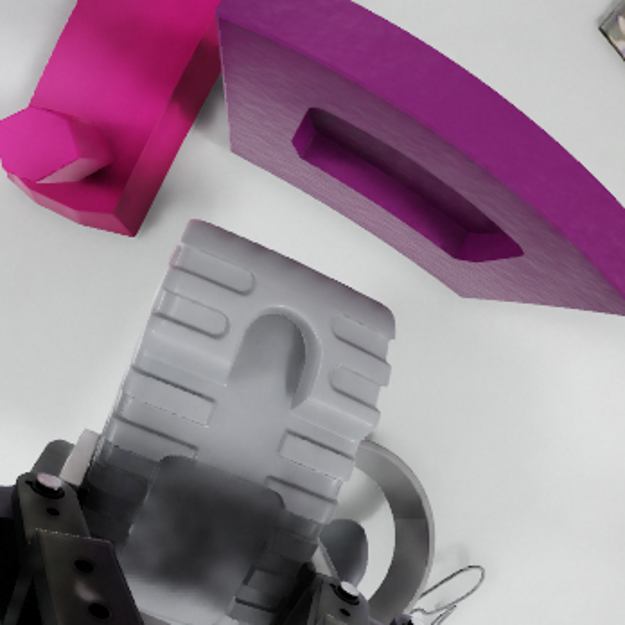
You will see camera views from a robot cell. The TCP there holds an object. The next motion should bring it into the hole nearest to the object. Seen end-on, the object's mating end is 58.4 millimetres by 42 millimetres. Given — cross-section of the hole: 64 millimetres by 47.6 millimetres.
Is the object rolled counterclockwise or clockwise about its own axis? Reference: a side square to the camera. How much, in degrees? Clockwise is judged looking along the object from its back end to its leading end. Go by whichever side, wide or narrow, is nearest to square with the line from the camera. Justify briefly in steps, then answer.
Across its leading end, its midline runs from (187, 216) to (385, 308)
Square to the camera, that would run from (188, 219) to (392, 308)
So it's rolled about 11° clockwise
=> clockwise, 11 degrees
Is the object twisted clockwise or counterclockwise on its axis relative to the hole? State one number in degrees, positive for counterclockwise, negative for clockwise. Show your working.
Across its leading end, its midline runs from (187, 216) to (385, 308)
Matched to the hole, that would run from (187, 217) to (390, 308)
So it's rolled about 7° clockwise
=> -7
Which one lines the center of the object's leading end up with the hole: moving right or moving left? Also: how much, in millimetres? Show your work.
Leading end at (291, 261), hole at (401, 192)
Gap along the axis ≈ 32.3 mm
Pushed straight in, it lands at (349, 159)
Its miss has a component of 61.5 px left
Scale that way ≈ 3.88 px/mm
Offset = 61.5 / 3.88 = 15.9 mm
=> right, 15.9 mm
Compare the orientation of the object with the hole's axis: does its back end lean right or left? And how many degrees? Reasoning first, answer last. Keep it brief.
Leading end at (291, 261)
50 mm back along its center line: (216, 433)
If it were straight, that would be at (196, 422)
The difference has a component of 22.3 px right
At about 3.7 px/mm, that's 22.3 / 3.7 = 6.0 mm
Its back end leans asin(6.0 / 50) = 7° that way, so its leading end points left
=> right, 7 degrees
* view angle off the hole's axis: 71 degrees
